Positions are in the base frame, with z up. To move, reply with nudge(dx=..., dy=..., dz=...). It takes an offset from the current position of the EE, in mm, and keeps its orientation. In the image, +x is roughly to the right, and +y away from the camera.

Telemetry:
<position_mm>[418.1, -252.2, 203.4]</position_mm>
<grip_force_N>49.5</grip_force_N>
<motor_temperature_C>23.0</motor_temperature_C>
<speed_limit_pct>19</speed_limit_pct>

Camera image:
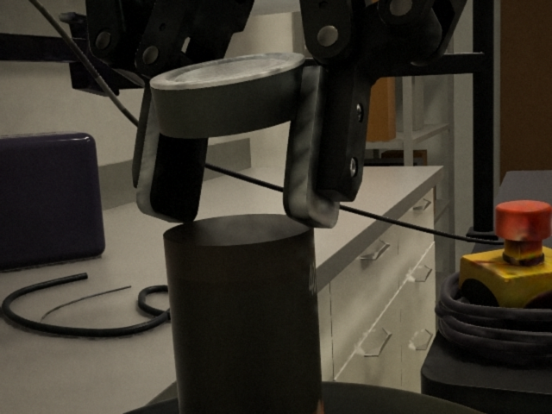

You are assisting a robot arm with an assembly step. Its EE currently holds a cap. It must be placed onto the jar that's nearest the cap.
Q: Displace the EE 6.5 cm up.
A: nudge(dx=0.0, dy=0.0, dz=65.0)
